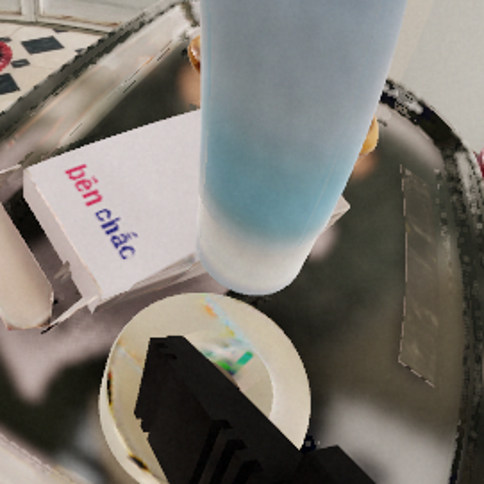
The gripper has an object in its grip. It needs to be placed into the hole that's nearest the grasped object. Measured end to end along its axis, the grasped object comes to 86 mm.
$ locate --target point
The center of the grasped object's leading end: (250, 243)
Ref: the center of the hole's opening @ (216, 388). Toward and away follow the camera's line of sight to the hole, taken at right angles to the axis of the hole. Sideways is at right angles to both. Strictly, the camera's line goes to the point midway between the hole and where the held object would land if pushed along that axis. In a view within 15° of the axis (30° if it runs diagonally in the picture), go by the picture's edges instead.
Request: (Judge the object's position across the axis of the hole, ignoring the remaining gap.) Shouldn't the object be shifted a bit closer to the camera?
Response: Yes

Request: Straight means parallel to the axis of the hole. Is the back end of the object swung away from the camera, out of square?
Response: No

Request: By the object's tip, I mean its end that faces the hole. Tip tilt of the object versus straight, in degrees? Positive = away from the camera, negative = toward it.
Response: +11°

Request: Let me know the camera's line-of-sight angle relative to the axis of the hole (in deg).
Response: 27 deg

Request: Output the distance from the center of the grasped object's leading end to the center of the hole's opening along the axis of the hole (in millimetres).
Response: 25.2 mm

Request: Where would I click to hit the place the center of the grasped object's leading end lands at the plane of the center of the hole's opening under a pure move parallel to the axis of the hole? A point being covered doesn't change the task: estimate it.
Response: (210, 308)
